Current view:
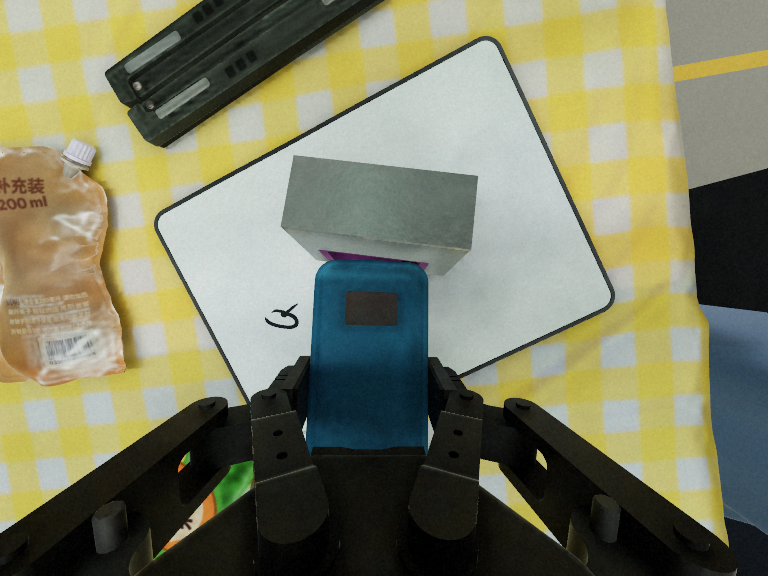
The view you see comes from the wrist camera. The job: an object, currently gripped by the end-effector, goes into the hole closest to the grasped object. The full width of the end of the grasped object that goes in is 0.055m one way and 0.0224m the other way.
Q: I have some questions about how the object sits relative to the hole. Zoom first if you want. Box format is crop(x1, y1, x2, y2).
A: crop(130, 170, 520, 560)
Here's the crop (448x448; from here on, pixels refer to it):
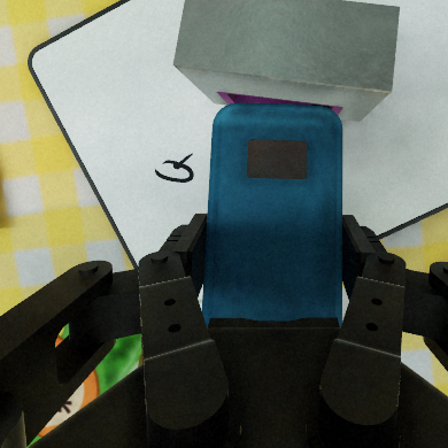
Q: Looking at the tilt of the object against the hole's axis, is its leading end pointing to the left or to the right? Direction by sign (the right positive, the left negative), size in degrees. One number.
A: -6
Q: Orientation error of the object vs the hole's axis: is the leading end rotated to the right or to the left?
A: left
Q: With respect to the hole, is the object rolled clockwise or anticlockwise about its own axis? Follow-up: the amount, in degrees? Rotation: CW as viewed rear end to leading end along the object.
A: clockwise, 4 degrees
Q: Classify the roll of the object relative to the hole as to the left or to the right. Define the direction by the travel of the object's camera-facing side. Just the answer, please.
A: right
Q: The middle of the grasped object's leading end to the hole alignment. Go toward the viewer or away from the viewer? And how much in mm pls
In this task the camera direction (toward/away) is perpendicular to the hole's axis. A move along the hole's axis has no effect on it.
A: Hard to tell from this view: probably between 27.0 mm away and 40.0 mm away. A closer look or another angle would help.
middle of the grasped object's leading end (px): (278, 108)
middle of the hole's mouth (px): (280, 105)
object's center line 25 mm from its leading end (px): (276, 163)
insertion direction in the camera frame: [0.13, -0.98, 0.13]
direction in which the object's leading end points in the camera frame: [0.02, -0.99, 0.14]
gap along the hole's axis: 8.8 mm
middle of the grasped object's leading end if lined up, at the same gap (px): (278, 120)
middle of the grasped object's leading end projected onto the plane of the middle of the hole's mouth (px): (281, 89)
